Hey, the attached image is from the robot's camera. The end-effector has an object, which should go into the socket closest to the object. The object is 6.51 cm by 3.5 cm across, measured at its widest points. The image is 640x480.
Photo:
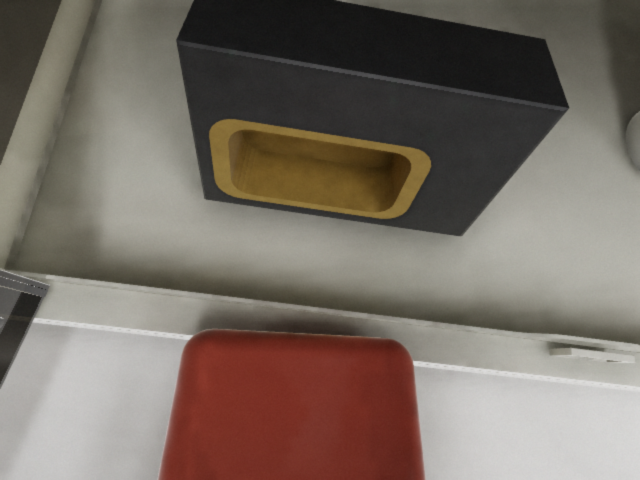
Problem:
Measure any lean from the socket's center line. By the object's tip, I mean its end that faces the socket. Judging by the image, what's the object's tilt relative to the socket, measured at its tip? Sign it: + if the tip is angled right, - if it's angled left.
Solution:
-4°

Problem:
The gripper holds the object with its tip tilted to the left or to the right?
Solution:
The tip is tilted to the left.

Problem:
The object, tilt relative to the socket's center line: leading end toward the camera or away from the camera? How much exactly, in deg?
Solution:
0°

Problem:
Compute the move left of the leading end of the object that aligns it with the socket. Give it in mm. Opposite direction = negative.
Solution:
-0.1

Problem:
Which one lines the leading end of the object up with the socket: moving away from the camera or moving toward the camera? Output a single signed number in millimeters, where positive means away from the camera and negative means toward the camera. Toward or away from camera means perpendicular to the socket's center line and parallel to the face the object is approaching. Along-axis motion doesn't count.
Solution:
-5.4

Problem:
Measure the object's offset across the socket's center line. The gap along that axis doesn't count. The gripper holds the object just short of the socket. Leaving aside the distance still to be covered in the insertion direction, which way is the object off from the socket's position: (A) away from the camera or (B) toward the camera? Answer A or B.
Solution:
A

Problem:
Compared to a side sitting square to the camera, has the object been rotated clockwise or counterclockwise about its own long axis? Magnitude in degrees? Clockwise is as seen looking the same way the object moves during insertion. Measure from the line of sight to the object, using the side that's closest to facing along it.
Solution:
4° clockwise

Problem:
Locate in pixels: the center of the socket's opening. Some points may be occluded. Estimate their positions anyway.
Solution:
(317, 175)

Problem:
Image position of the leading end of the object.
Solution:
(298, 344)

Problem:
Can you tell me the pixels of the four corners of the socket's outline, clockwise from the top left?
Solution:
(226, 125), (417, 156), (388, 214), (231, 191)

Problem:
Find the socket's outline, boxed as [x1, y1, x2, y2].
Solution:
[226, 125, 417, 214]

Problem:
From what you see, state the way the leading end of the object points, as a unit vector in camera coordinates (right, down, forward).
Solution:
[0.01, -0.85, 0.52]

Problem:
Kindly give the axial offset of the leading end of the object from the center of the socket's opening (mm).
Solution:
63.7

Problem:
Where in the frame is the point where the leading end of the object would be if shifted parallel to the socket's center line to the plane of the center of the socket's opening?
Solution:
(316, 184)
